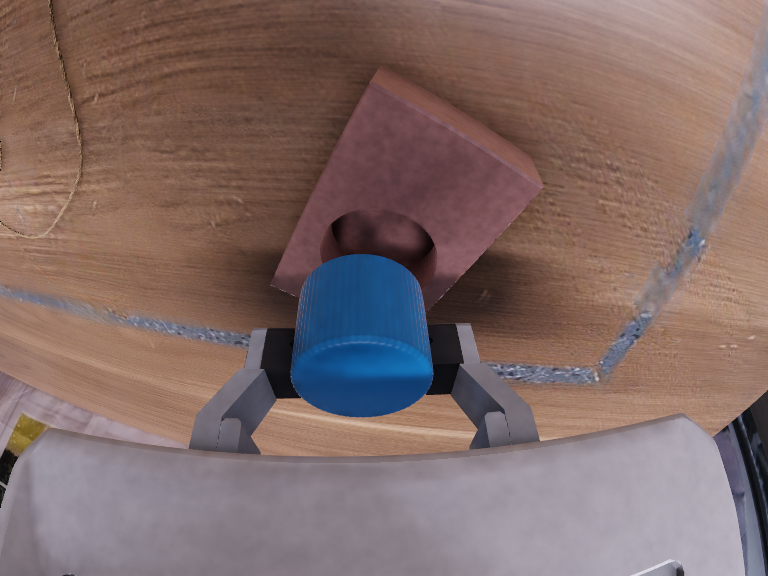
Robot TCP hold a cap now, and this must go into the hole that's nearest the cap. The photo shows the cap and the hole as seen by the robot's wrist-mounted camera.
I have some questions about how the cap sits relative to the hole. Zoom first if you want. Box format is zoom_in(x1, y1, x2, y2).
zoom_in(220, 170, 490, 440)
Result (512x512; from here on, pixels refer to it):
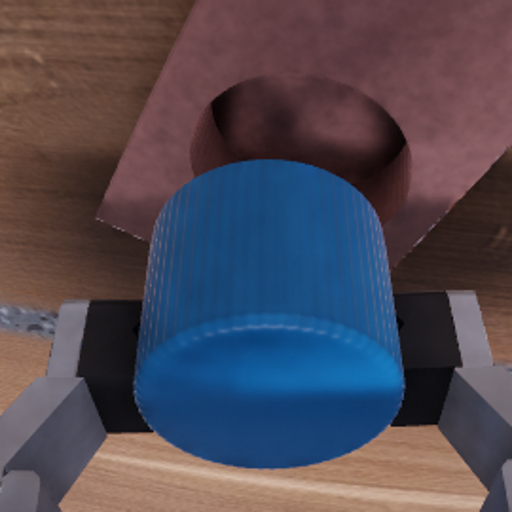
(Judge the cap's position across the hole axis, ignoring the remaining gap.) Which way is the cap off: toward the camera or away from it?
Toward the camera, 2 mm.
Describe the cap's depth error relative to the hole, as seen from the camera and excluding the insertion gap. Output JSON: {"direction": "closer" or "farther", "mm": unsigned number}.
{"direction": "closer", "mm": 2}
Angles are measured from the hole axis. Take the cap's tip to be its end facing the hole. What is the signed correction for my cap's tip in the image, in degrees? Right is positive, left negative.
8.9°
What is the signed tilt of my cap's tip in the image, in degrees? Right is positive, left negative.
-8.9°
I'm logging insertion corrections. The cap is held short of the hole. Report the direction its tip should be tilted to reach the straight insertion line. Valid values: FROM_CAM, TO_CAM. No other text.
TO_CAM
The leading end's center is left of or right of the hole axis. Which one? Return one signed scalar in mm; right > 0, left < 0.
-3
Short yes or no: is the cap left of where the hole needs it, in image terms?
Yes
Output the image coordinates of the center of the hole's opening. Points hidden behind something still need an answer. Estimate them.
(299, 168)
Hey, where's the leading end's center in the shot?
(267, 251)
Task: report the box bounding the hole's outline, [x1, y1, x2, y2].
[190, 72, 412, 246]
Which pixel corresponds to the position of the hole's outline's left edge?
(189, 145)
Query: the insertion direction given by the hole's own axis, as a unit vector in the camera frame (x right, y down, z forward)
[0.12, -0.69, 0.71]
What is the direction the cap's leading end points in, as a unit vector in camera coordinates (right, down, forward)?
[-0.05, -0.68, 0.73]
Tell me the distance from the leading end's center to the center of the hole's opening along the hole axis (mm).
26
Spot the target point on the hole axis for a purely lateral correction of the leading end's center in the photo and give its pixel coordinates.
(281, 260)
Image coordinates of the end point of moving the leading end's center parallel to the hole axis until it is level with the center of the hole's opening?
(288, 158)
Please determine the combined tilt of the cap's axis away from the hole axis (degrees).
9.4
